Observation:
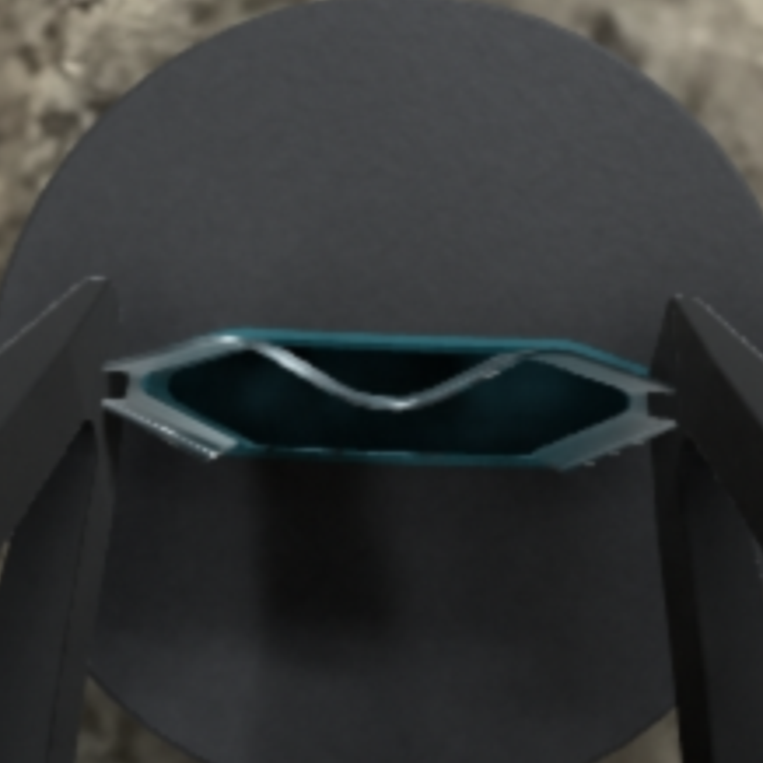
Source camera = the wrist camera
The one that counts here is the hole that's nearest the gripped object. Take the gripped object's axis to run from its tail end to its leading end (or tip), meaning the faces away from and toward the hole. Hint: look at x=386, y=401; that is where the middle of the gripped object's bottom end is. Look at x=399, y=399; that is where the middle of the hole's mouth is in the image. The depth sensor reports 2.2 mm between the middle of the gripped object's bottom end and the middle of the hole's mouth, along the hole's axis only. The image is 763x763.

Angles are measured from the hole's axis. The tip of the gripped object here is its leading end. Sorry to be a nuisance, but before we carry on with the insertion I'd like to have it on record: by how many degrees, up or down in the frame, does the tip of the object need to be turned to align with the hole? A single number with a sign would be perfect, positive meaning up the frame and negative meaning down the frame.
-3°

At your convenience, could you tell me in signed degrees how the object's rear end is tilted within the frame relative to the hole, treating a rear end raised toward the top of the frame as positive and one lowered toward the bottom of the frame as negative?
-3°
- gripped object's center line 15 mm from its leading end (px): x=387, y=405
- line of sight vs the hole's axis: 1 deg
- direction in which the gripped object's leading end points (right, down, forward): [-0.03, 0.21, 0.98]
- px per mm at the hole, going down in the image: 8.2
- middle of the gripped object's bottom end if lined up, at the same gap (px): x=399, y=398
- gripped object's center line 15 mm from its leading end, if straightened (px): x=386, y=398
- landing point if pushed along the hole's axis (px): x=386, y=401
